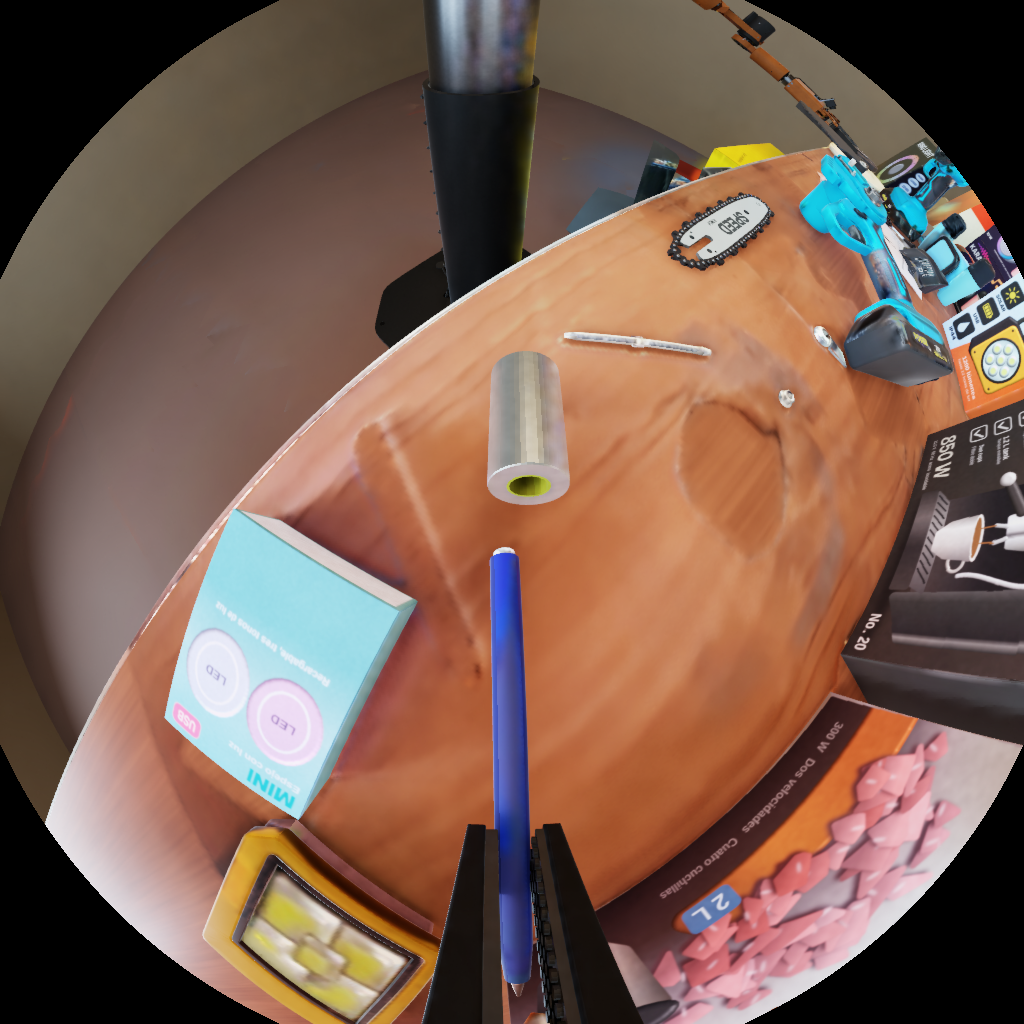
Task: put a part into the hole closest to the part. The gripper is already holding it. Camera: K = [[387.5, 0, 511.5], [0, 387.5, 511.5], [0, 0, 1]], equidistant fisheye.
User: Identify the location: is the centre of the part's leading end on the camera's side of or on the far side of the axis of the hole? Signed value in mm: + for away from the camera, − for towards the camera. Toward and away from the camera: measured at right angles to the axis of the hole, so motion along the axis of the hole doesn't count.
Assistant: 3.6
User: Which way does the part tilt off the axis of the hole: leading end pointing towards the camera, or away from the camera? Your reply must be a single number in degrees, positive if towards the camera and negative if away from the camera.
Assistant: -7
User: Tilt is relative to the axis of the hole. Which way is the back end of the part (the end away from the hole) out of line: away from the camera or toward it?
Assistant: Toward it
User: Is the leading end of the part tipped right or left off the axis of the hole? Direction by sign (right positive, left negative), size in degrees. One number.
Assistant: -2
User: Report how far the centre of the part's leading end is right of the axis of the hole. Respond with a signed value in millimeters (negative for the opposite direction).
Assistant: -8.2
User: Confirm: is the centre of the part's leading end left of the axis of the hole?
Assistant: Yes
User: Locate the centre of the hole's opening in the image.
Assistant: [528, 486]
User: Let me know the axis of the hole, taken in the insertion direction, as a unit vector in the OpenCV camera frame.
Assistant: [0.00, -0.90, 0.43]
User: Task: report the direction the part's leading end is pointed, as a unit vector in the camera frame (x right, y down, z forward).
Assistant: [-0.03, -0.84, 0.55]
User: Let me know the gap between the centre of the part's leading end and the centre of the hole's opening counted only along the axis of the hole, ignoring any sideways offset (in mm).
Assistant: 22.0
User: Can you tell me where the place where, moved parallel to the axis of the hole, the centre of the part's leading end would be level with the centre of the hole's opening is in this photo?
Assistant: [504, 491]
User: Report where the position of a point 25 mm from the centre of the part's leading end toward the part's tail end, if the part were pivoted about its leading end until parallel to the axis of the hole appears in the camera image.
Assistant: [504, 629]
